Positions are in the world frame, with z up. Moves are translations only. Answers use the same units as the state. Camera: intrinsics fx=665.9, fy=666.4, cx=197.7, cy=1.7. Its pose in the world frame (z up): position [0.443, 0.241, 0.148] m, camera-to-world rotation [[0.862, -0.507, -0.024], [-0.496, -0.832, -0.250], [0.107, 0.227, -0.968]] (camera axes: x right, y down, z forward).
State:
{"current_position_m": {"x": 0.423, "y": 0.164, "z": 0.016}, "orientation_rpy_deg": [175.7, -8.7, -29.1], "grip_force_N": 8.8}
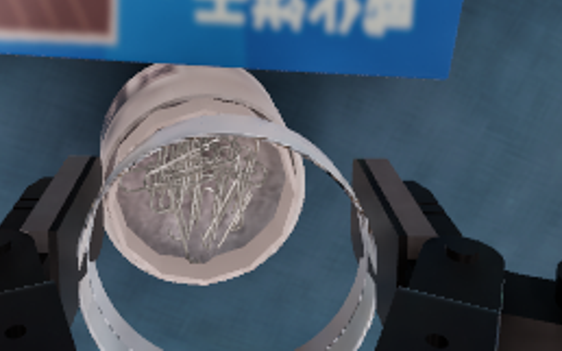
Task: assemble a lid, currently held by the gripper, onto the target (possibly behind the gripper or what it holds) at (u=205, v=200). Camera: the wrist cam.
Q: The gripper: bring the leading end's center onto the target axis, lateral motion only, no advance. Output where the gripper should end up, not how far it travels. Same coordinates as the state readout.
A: {"x": 0.418, "y": 0.157, "z": 0.016}

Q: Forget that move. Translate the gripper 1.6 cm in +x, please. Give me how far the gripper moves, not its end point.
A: {"x": 0.016, "y": 0.000, "z": 0.000}
